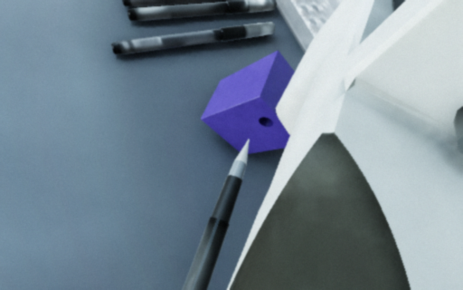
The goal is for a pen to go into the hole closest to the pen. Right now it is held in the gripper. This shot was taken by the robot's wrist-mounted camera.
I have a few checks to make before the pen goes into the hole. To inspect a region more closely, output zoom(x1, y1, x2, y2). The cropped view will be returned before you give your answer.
zoom(200, 80, 310, 190)
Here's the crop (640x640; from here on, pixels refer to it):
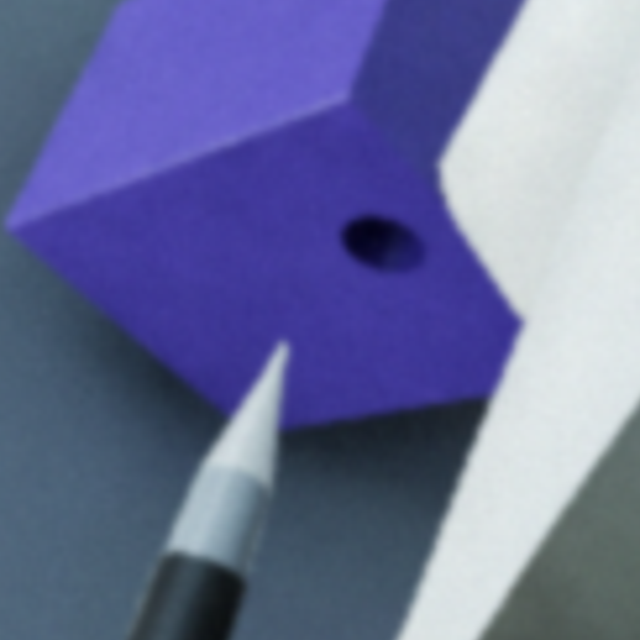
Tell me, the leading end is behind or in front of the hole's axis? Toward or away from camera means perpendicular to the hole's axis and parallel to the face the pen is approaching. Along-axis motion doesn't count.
In front
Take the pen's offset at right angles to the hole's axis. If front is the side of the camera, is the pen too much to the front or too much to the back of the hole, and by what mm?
Too much to the front, 3.6 mm.
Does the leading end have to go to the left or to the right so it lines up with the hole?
Right
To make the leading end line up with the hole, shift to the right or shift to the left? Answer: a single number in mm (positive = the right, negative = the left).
5.7
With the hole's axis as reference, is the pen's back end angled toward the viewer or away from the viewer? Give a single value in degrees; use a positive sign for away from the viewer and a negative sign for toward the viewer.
2
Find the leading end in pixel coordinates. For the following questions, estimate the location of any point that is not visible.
[284, 345]
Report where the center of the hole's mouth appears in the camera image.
[383, 245]
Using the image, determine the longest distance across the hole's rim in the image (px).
88 px
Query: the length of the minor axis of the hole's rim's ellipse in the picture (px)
51 px
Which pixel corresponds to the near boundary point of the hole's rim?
[394, 220]
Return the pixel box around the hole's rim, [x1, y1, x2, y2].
[341, 216, 427, 273]
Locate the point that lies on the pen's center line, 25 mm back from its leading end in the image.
[198, 584]
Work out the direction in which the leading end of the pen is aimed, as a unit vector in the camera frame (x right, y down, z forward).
[0.33, -0.83, 0.44]
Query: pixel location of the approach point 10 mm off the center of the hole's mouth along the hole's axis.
[355, 324]
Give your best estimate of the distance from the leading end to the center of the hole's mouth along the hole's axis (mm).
17.2 mm
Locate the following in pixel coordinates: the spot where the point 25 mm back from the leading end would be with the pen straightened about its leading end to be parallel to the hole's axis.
[194, 579]
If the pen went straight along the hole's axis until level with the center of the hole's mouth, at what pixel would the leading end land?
[338, 206]
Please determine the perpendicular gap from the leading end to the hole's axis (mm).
6.7 mm
